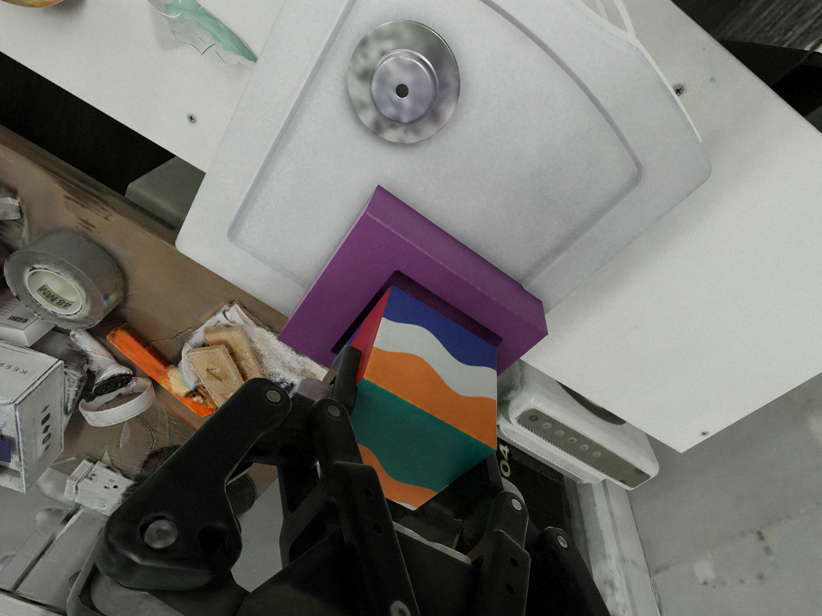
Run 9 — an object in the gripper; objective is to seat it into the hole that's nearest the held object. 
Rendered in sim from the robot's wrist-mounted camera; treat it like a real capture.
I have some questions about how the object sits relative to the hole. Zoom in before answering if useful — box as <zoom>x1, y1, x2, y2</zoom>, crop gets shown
<zoom>290, 170, 650, 530</zoom>
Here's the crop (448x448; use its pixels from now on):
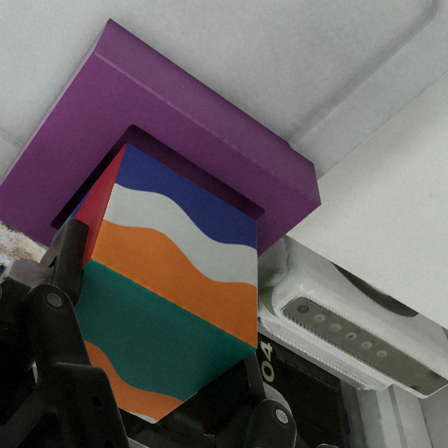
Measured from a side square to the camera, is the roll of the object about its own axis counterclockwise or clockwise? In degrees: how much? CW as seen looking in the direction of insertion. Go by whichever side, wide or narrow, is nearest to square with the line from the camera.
clockwise, 23.9 deg
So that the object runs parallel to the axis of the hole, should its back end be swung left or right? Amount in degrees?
right, 1.1 deg
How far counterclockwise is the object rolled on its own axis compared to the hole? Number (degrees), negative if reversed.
1.8
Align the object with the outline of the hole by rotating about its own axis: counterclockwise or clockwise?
clockwise
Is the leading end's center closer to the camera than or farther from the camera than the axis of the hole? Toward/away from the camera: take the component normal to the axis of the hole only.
closer
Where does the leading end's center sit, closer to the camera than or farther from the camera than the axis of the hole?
closer
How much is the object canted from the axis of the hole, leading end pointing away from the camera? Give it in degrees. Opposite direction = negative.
-1.4
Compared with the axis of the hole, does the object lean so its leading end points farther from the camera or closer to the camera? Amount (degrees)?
closer, 1.4 deg
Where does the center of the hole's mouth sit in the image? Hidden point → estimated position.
(153, 218)
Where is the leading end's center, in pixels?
(151, 227)
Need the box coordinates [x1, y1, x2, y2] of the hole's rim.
[49, 122, 266, 295]
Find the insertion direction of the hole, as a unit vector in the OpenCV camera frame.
[0.12, -0.57, 0.81]
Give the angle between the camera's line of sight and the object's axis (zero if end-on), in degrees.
42.7 deg
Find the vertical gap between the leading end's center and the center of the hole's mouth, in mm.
9.8 mm
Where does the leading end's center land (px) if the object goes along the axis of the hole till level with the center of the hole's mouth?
(154, 211)
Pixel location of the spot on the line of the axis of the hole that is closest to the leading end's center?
(151, 234)
